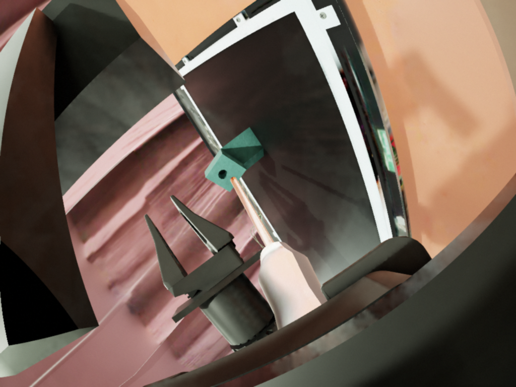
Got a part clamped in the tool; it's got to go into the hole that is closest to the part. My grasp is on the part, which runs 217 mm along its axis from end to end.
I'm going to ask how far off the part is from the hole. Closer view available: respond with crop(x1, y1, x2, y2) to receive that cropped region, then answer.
crop(190, 140, 290, 240)
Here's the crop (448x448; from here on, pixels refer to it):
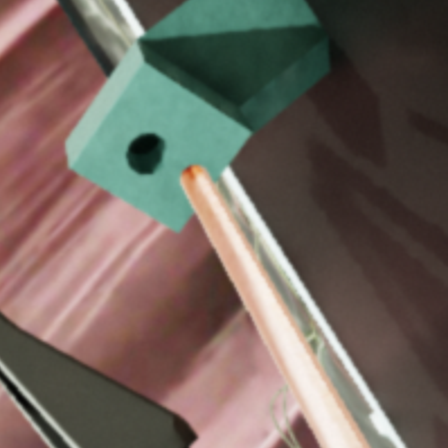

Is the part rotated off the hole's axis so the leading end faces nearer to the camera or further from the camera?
nearer

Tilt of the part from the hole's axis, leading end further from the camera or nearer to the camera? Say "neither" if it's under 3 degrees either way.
nearer
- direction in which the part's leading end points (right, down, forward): [-0.29, -0.47, 0.83]

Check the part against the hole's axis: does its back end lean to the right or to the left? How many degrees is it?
1.5 degrees right

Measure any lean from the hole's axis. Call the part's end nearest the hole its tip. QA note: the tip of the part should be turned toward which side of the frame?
Right
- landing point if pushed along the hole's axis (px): [179, 143]
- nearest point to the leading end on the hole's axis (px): [159, 189]
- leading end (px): [194, 177]
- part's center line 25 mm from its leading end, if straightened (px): [214, 225]

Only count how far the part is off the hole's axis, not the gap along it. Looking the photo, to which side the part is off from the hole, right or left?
Right

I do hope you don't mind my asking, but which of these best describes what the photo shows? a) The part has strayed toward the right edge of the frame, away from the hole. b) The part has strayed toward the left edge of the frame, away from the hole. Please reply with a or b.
a
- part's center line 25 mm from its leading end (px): [221, 234]
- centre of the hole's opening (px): [147, 154]
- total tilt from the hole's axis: 5.9 degrees
